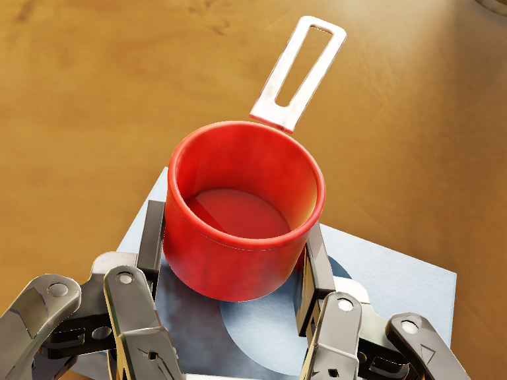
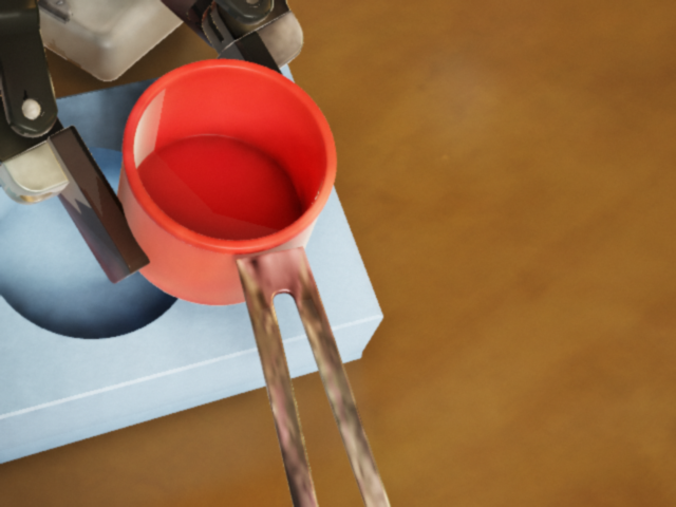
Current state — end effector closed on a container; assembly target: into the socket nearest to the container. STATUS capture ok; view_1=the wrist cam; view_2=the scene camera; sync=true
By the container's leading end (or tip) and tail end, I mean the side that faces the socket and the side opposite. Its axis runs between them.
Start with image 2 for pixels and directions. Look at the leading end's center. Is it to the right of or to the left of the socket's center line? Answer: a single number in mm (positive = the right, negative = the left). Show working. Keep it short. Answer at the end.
Leading end at (213, 216), socket at (90, 240)
Gap along the axis ≈ 13.6 mm
Pushed straight in, it lands at (206, 238)
Its miss has a component of 112.9 px to the right
Scale that way ≈ 3.87 px/mm
Offset = 112.9 / 3.87 = 29.2 mm
=> 29.2
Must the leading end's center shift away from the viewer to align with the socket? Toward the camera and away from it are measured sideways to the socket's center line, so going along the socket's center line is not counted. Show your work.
Image 2: leading end at (213, 216), socket at (90, 240)
Image 1: leading end at (230, 240), socket at (292, 303)
Let g be the gap along the axis, d the offset away from image 2's camera, and s the offset to the right in image 2
s ≈ 29.1 mm
In image 2 it looks 9.8 mm out along the axis: 0.42 g + 0.91 d - 0.08 s = 9.8
In image 1 it looks 9.3 mm out along the axis: 0.51 g - 0.81 d + 0.28 s = 9.3
Solving: g = 13.5 mm, d = 7.1 mm
=> No
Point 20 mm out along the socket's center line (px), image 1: (306, 276)
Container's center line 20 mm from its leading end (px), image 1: (239, 208)
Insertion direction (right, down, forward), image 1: [-0.18, 0.61, 0.77]
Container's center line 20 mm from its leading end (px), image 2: (222, 181)
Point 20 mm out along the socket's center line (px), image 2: (95, 206)
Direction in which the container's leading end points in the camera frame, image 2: [-0.19, 0.40, 0.90]
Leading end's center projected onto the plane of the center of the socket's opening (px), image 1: (225, 260)
